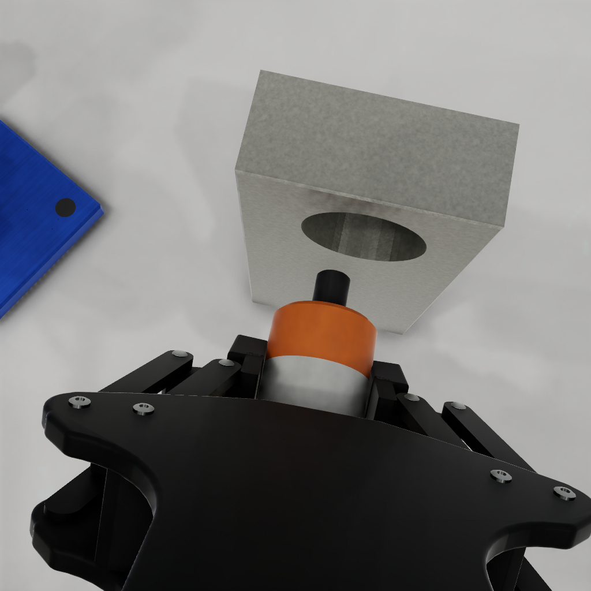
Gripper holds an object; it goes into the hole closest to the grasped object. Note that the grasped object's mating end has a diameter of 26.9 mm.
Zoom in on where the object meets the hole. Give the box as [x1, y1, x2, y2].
[120, 120, 470, 470]
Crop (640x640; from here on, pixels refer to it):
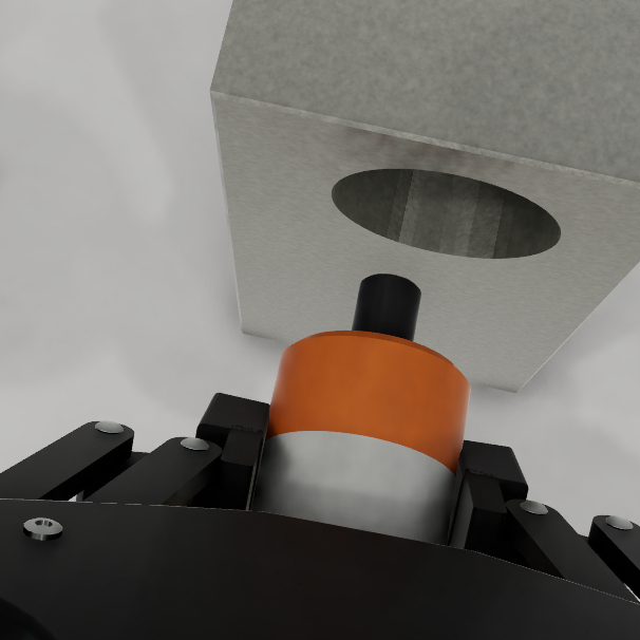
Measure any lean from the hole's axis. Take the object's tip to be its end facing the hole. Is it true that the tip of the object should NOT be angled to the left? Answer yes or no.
yes
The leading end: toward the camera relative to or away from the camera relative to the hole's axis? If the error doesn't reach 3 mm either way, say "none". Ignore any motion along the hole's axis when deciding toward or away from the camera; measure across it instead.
Away
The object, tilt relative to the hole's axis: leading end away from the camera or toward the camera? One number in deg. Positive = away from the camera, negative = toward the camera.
10
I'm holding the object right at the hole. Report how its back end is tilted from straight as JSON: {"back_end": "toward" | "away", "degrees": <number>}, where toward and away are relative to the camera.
{"back_end": "toward", "degrees": 10}
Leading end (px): (391, 286)
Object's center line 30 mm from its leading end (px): (355, 482)
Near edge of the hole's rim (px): (455, 174)
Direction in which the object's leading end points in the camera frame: [0.18, -0.89, 0.41]
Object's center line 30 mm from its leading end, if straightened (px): (348, 489)
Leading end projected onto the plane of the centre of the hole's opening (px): (403, 227)
